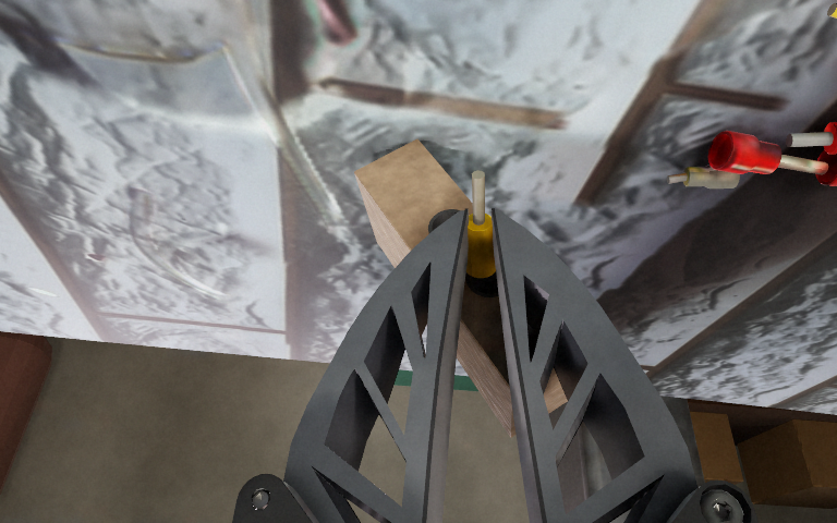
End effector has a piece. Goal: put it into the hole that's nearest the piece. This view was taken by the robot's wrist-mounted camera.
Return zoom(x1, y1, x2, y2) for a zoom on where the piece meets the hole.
zoom(400, 170, 600, 370)
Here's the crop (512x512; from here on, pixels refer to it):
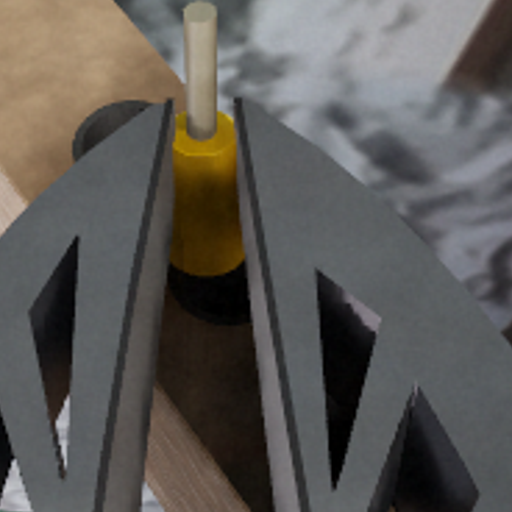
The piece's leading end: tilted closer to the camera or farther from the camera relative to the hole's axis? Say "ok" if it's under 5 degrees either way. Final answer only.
closer
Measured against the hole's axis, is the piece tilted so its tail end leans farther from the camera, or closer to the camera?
farther
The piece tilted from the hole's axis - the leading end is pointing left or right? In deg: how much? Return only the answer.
1 degree left
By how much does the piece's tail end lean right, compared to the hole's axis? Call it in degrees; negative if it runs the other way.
1
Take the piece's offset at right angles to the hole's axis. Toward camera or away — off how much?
2 mm away from the camera.
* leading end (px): (206, 244)
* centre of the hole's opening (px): (228, 271)
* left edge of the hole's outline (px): (177, 274)
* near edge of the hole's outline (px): (231, 316)
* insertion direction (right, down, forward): [0.12, 0.53, 0.84]
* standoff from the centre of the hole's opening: 2 mm
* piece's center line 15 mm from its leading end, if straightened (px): (200, 149)
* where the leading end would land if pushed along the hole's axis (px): (207, 257)
